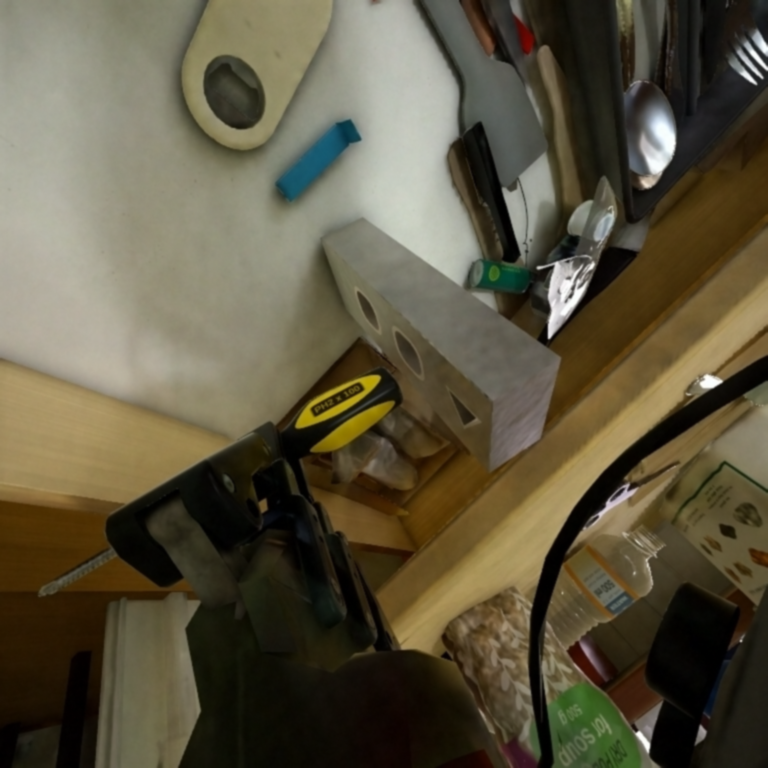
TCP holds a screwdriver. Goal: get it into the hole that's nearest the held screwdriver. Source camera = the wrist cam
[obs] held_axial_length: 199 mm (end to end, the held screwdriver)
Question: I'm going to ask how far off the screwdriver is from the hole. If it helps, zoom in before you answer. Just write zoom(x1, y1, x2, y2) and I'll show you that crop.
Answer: zoom(270, 250, 500, 480)
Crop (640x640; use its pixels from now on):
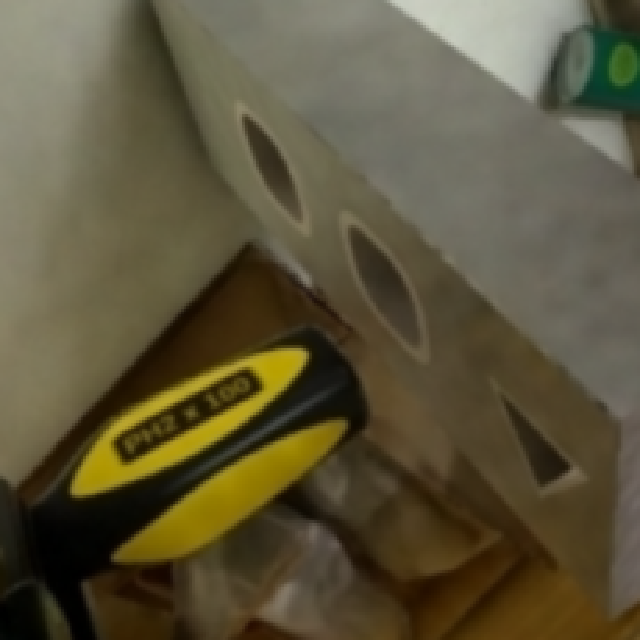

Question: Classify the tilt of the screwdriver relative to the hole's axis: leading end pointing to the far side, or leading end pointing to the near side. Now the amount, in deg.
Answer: Near side, 1 degree

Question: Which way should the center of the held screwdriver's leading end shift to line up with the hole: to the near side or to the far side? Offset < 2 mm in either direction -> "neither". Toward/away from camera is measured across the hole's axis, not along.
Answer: Far side
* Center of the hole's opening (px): (384, 288)
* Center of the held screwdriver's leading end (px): (348, 368)
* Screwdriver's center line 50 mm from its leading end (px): (132, 497)
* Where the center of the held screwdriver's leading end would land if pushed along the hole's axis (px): (419, 327)
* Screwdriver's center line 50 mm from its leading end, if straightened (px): (131, 496)
